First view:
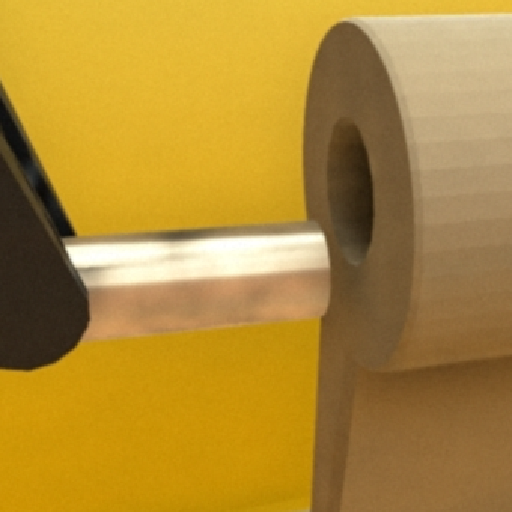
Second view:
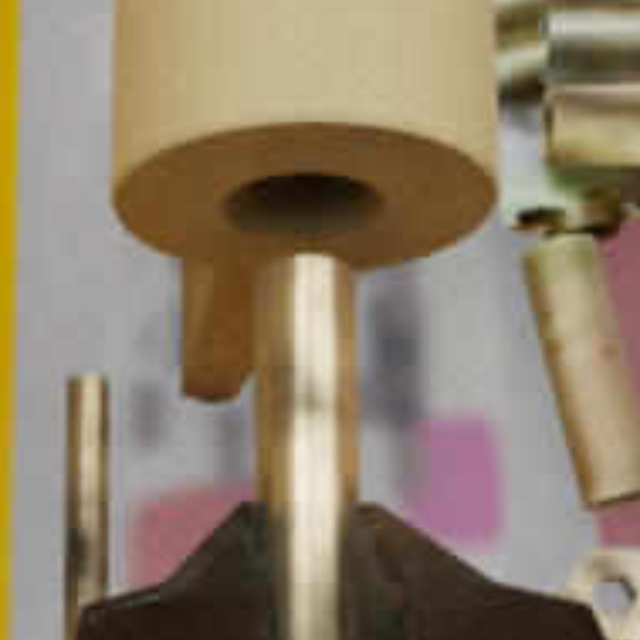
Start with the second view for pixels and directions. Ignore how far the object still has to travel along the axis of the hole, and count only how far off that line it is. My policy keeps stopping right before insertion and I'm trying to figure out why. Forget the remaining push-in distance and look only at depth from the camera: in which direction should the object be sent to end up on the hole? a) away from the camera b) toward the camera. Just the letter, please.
b
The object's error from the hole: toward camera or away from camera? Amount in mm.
Away from camera, 7 mm.
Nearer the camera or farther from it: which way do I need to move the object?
Nearer the camera.
